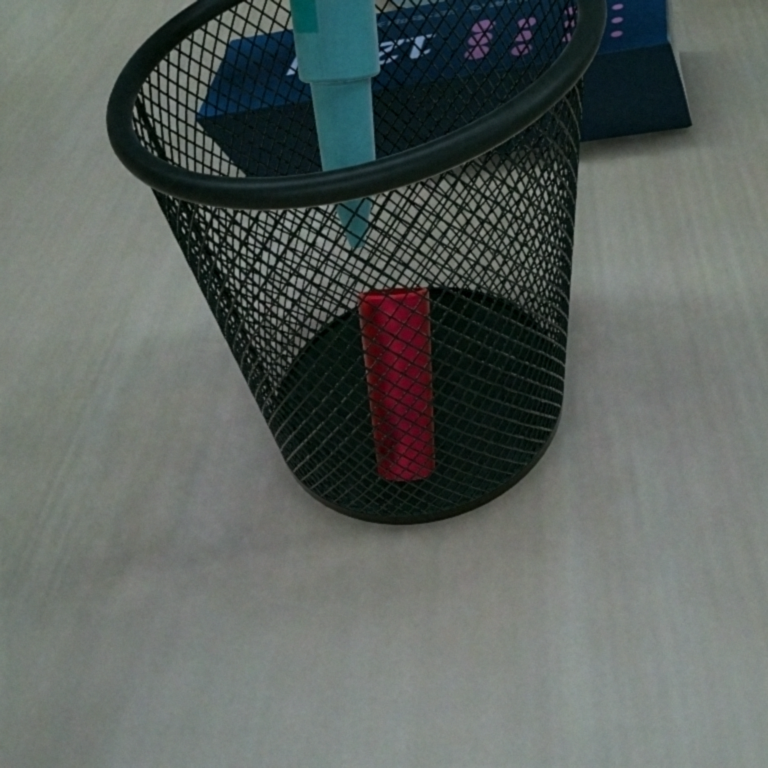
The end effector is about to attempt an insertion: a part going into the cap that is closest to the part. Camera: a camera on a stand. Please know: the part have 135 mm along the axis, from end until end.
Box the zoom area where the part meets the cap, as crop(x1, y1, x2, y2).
crop(230, 100, 520, 390)
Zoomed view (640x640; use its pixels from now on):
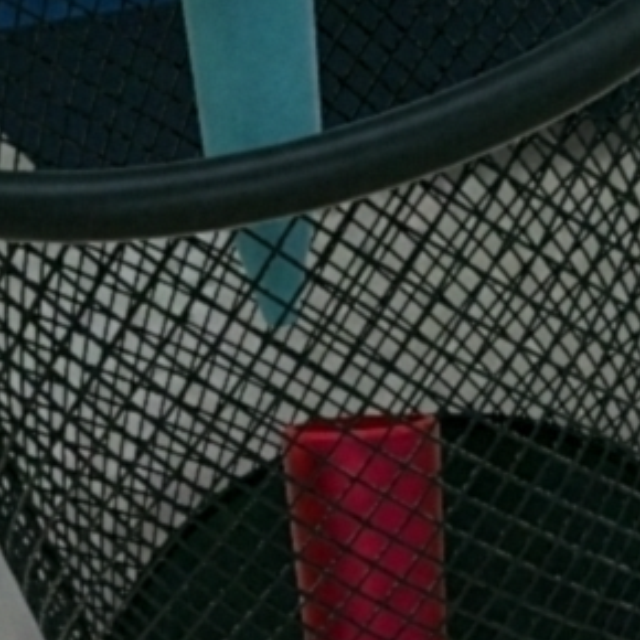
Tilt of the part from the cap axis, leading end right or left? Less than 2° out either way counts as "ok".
ok
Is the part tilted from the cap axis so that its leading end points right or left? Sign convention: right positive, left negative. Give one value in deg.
1
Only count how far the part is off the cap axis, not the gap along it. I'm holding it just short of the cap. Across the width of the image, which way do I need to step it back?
To the right.
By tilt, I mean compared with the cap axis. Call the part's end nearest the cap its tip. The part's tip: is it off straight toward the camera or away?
Away, by 15°.
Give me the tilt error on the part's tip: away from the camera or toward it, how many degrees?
Away from the camera, 15°
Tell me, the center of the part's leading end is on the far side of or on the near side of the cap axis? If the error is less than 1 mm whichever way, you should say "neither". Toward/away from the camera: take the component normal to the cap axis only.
near side
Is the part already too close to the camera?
Yes
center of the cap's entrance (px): (359, 422)
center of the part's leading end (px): (281, 323)
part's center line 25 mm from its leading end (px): (254, 64)
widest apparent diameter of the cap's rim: 133 px
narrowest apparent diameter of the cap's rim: 15 px
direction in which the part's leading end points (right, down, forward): [0.08, 0.87, 0.48]
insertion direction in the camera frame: [0.08, 0.97, 0.23]
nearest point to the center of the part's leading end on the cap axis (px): (350, 314)
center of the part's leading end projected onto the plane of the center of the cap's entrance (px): (290, 434)
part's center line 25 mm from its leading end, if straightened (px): (258, 60)
